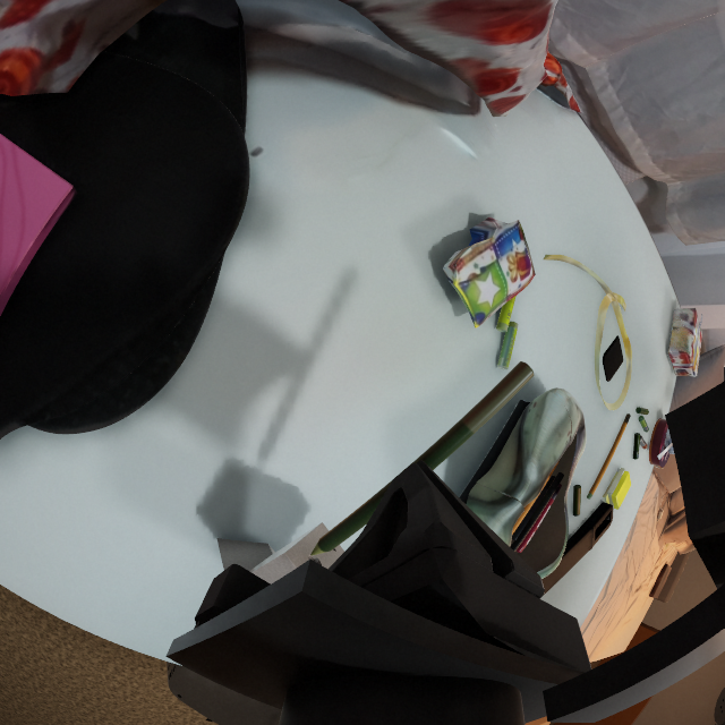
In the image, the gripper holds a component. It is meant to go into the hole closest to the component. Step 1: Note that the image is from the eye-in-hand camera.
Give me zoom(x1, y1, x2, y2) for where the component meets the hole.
zoom(260, 460, 380, 580)
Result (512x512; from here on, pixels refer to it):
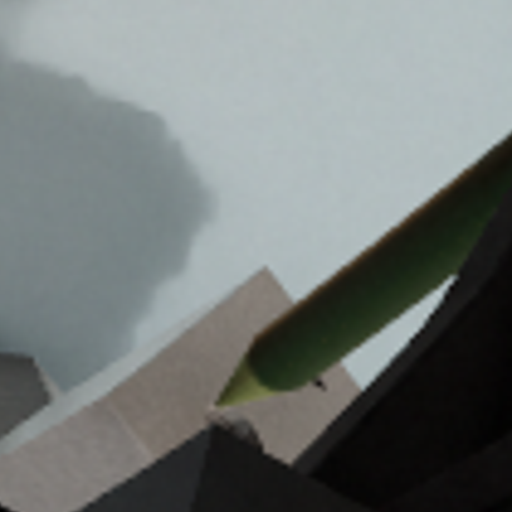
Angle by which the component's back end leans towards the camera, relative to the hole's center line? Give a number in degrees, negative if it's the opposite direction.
7.0
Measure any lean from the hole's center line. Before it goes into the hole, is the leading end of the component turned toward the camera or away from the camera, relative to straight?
away
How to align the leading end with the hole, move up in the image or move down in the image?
Down
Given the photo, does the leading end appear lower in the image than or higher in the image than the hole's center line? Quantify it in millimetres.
Higher, 4.6 mm
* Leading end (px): (217, 405)
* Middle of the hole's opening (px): (236, 437)
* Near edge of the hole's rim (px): (218, 448)
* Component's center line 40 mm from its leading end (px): (449, 231)
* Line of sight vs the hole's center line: 60.0°
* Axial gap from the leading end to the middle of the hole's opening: 1.8 mm
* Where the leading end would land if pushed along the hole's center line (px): (206, 412)
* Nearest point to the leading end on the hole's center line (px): (247, 431)
